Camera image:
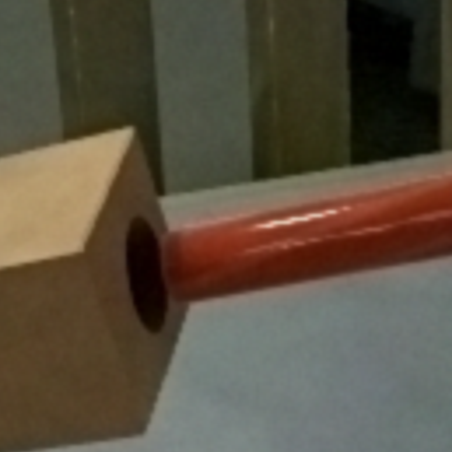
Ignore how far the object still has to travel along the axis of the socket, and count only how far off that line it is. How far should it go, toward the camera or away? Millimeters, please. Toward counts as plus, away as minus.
+4 mm
